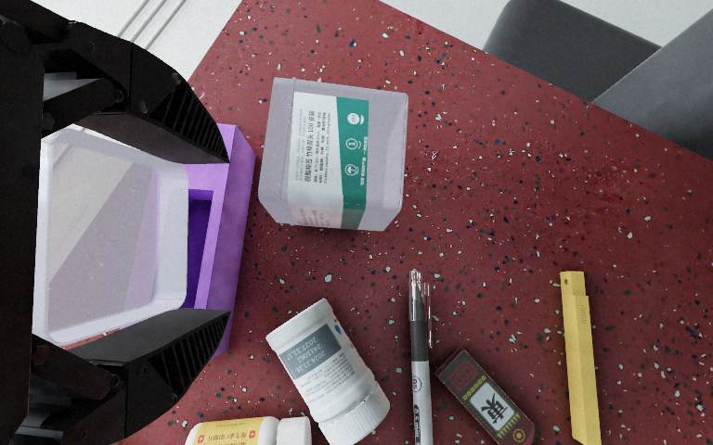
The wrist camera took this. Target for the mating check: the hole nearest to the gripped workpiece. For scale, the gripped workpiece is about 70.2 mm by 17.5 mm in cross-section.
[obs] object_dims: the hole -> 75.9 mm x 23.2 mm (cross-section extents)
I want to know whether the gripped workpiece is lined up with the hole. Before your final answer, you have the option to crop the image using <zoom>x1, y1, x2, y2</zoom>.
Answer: <zoom>0, 90, 330, 420</zoom>
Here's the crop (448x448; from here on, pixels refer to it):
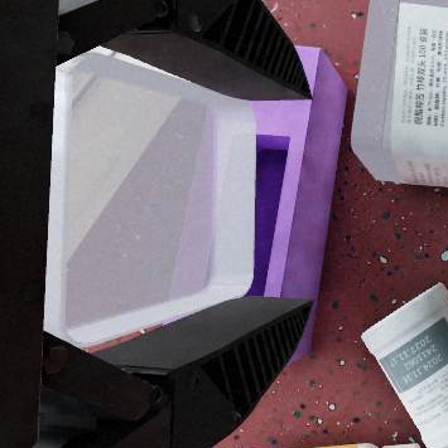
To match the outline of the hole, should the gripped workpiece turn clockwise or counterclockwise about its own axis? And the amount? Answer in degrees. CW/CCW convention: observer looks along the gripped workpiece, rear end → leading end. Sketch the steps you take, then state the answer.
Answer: Across its leading end, its midline runs from (232, 283) to (235, 113)
Matched to the hole, that would run from (226, 283) to (241, 113)
So it's rolled about 4° counterclockwise
So: clockwise, 4°
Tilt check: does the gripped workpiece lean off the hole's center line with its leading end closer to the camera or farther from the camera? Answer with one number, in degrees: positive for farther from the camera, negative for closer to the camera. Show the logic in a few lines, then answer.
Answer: Leading end at (233, 197)
50 mm back along its center line: (117, 197)
If it were straight, that would be at (148, 169)
The difference has a component of 20.0 px farther from the camera
At about 3.64 px/mm, that's 20.0 / 3.64 = 5.5 mm
Its rear end leans asin(5.5 / 50) = 6° that way, so its leading end points closer to the camera
So: -6
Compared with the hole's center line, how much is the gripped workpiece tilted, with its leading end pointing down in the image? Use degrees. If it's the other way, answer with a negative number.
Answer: -11
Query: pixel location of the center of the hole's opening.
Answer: (245, 227)
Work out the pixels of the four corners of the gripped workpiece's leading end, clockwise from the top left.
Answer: (214, 113), (257, 113), (253, 284), (210, 283)
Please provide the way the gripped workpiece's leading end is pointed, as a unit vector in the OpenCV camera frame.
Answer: [0.13, 0.04, 0.99]
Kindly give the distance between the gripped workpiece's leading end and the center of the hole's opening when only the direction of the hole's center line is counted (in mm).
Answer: 11.9 mm
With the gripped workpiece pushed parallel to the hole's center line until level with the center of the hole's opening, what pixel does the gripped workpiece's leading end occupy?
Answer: (247, 202)
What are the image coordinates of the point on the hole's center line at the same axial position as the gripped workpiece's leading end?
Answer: (230, 224)
